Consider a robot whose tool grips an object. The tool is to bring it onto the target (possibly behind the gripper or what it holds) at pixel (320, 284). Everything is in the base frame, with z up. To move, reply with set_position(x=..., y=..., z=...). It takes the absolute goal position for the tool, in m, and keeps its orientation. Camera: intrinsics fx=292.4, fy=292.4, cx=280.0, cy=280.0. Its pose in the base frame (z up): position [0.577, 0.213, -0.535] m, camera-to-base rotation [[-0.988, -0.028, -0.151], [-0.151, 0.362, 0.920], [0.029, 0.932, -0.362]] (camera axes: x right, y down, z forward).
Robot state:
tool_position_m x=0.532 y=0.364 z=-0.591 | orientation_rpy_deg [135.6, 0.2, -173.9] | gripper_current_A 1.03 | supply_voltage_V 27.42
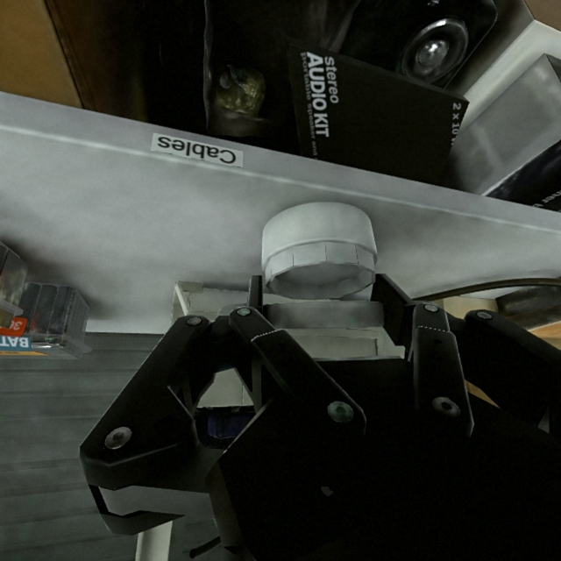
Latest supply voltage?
27.42 V
